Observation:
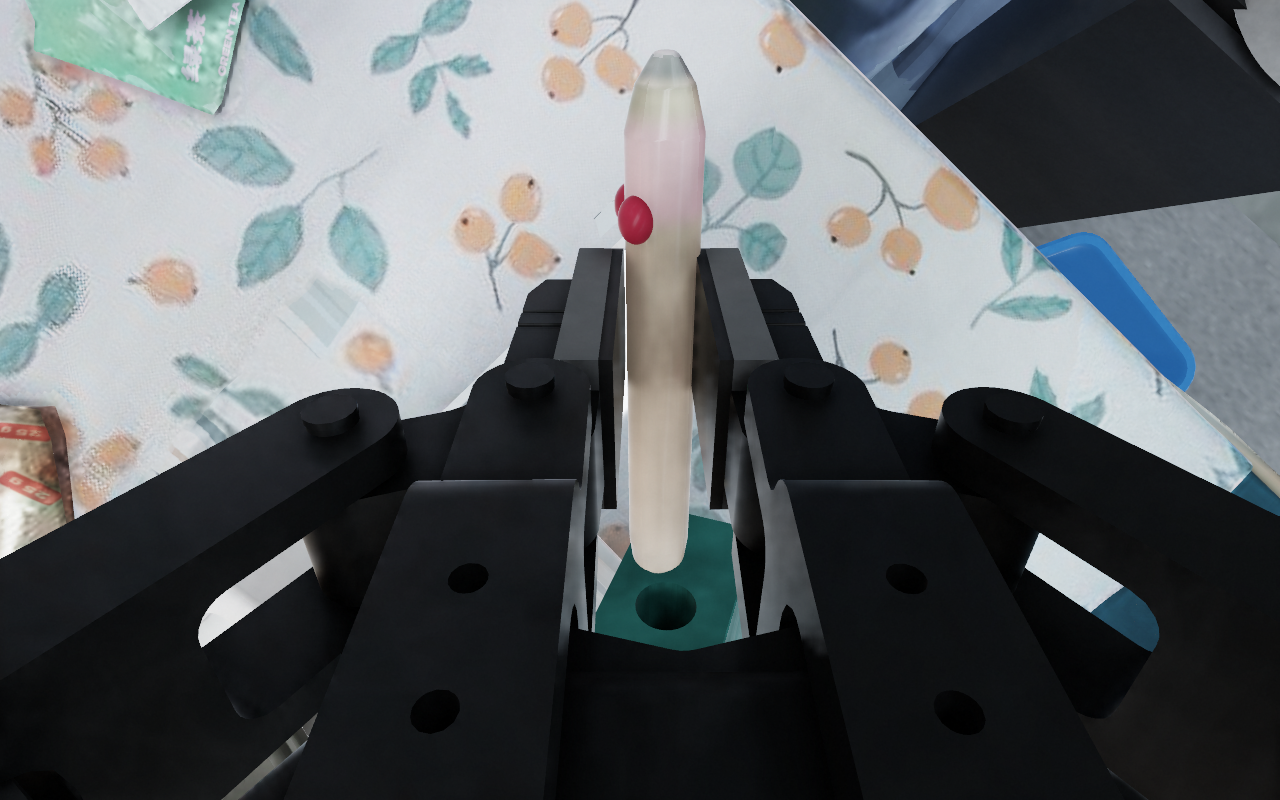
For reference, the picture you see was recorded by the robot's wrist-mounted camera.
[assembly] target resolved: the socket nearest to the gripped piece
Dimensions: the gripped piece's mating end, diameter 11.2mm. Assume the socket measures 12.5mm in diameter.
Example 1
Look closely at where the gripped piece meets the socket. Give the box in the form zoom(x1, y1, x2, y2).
zoom(510, 370, 800, 660)
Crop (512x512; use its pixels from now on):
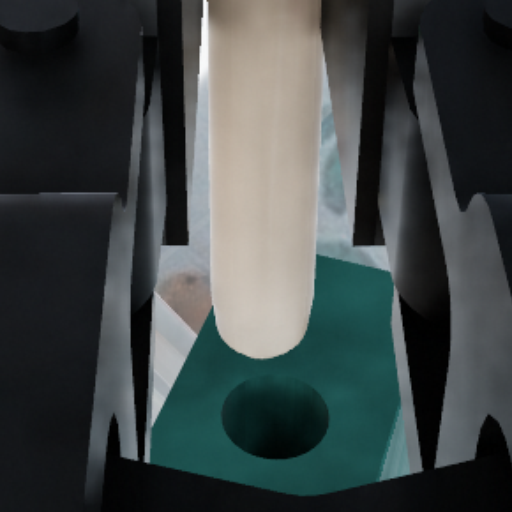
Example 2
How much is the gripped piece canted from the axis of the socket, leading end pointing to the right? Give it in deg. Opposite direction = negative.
1
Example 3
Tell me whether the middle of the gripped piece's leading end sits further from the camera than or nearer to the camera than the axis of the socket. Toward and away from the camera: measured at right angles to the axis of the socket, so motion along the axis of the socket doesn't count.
Further
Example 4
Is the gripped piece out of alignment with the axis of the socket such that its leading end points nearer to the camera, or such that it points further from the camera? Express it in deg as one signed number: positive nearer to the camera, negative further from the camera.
0
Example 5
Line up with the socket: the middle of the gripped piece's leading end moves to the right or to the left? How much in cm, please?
0.2 cm right
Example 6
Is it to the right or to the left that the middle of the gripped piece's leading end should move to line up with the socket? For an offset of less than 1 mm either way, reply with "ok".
Right
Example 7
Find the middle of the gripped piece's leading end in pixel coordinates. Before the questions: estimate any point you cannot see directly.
x=261, y=343
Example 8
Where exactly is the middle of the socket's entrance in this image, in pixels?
x=275, y=415
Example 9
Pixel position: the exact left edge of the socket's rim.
x=221, y=413
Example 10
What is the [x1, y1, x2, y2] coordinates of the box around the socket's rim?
[221, 374, 328, 459]
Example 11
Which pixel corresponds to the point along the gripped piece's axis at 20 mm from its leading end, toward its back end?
x=263, y=204
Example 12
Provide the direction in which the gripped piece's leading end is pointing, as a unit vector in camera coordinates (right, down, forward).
[0.00, 0.84, 0.54]
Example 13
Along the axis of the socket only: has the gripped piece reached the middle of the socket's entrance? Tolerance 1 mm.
No
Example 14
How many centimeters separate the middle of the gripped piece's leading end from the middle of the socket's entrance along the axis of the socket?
1.0 cm
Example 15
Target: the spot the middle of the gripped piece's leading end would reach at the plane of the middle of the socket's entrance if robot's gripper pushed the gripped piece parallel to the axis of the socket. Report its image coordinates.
x=259, y=405
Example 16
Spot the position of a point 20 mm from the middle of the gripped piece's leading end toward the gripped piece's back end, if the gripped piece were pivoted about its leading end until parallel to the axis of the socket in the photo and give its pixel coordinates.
x=265, y=205
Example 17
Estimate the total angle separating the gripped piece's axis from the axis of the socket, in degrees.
1
